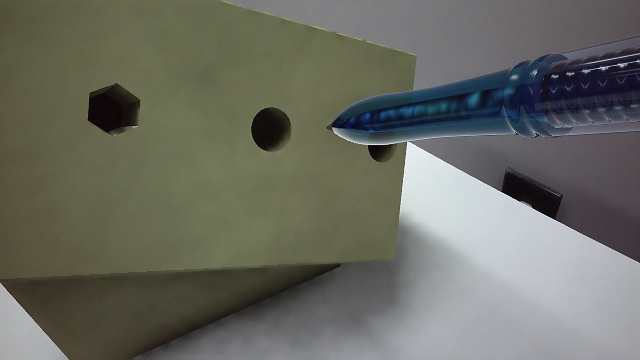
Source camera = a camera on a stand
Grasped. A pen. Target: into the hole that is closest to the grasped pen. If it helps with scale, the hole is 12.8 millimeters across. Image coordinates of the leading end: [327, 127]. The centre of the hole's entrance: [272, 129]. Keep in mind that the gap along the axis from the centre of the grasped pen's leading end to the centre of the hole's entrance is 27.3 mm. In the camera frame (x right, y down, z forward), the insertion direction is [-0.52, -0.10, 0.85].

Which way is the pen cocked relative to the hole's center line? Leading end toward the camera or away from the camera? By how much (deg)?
Away, 1 degree
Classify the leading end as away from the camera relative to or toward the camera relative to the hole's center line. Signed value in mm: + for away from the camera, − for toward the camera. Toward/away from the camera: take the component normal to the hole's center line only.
1.5
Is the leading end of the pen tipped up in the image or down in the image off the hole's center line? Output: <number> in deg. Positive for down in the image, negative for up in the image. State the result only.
4
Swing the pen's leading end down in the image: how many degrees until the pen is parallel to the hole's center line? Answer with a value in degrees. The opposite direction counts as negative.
-4
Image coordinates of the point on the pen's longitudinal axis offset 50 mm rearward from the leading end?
[515, 101]
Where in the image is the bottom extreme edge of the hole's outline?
[272, 151]
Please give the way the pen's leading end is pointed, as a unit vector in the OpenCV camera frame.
[-0.50, -0.03, 0.86]
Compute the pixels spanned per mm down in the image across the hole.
3.5
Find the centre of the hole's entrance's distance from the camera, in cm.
12.7 cm
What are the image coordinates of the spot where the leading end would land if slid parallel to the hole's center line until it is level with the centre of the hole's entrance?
[276, 128]
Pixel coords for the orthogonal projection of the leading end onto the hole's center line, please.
[321, 129]
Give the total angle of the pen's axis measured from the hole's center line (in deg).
4 degrees
